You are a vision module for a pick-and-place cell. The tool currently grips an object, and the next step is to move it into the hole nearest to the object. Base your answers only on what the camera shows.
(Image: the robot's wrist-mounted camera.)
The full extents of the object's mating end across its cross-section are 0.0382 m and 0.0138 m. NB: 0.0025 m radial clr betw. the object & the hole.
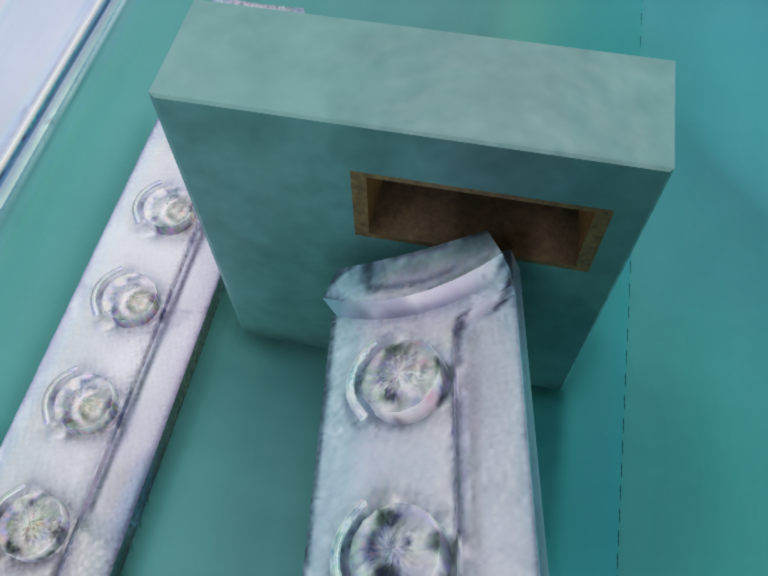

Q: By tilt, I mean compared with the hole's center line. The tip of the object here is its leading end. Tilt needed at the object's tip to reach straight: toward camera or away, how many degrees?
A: Toward, 10°
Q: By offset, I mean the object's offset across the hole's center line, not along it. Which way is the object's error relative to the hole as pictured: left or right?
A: Left
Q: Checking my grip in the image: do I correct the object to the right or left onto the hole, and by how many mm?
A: Right, 8.7 mm
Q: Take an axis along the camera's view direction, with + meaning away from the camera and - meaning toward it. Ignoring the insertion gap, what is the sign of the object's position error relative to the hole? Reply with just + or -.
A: +
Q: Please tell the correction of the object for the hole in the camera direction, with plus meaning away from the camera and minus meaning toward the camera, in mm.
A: -12.2 mm
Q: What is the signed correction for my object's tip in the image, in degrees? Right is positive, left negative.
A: 9°
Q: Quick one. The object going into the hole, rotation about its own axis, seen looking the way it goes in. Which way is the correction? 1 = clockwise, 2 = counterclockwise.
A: 1
